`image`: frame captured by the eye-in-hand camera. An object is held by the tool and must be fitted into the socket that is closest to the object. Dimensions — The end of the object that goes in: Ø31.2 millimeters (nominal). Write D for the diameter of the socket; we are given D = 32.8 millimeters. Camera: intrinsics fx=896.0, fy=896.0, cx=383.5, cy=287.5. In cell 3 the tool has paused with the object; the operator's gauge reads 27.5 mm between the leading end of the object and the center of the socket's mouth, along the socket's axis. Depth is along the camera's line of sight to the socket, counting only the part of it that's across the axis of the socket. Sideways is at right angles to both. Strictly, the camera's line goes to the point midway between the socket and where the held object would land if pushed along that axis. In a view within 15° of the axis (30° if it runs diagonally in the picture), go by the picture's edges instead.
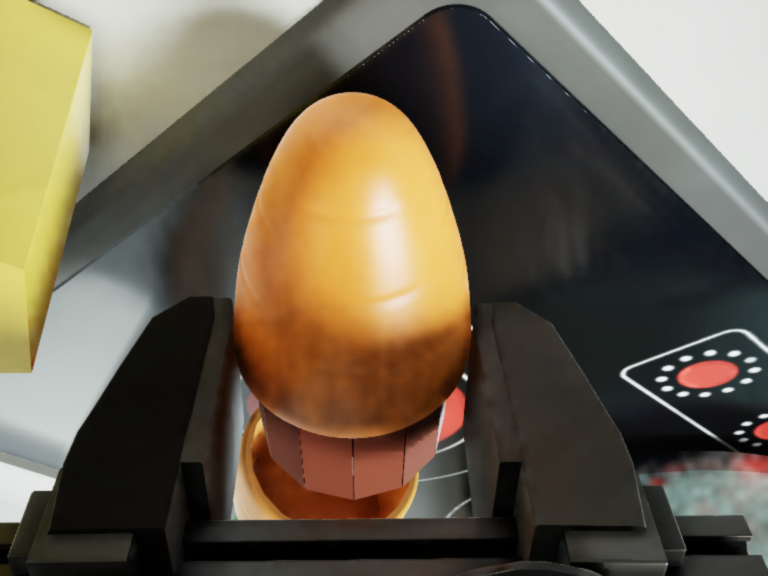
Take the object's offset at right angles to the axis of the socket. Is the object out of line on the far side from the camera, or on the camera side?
On the camera side, 8 mm.

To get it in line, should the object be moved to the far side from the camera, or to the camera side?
To the far side from the camera, 8 mm.

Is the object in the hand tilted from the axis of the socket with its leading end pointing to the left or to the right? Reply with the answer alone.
right

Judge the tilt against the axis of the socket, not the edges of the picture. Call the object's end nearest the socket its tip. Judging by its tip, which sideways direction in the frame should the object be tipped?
Left
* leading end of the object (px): (353, 416)
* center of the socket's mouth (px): (332, 455)
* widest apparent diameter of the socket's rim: 164 px
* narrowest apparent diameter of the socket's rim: 142 px
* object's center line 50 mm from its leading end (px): (353, 218)
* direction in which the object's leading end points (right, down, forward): [-0.03, 0.64, 0.77]
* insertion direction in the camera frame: [-0.27, 0.61, 0.74]
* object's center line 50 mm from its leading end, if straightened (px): (442, 229)
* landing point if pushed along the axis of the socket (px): (319, 486)
